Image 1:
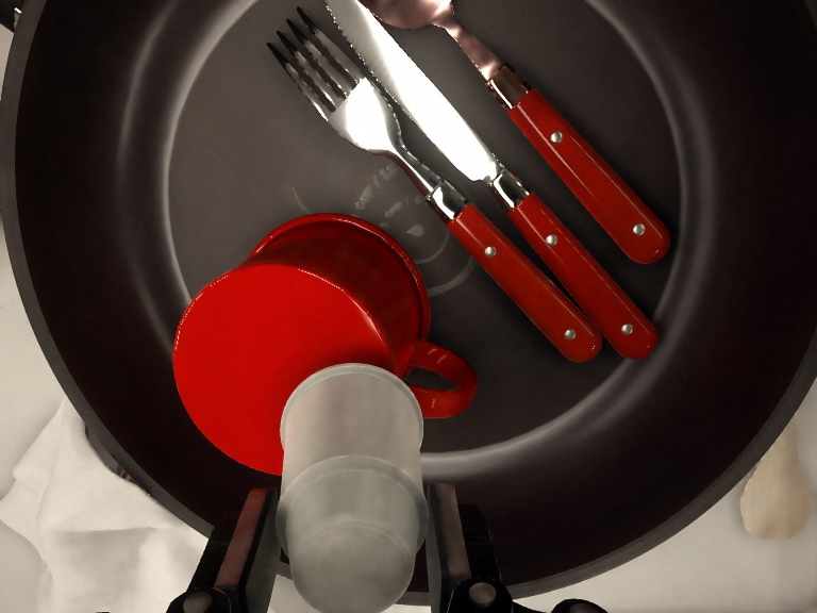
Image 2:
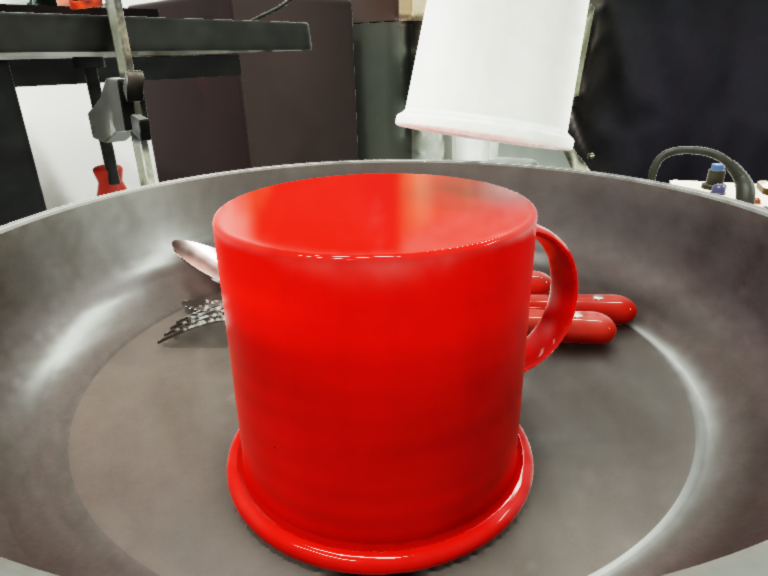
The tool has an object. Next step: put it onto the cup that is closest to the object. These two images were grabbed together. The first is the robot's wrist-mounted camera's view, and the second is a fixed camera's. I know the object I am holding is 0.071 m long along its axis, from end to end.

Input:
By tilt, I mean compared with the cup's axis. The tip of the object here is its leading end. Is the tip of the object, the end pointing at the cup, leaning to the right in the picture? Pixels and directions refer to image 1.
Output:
No
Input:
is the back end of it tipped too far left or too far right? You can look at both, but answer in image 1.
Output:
right
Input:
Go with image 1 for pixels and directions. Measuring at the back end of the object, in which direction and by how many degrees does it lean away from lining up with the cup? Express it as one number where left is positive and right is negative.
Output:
-12°
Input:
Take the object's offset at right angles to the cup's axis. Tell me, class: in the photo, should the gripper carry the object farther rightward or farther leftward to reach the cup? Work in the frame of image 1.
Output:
It should carry it farther leftward.
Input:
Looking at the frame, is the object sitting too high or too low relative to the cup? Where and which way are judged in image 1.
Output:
Too low
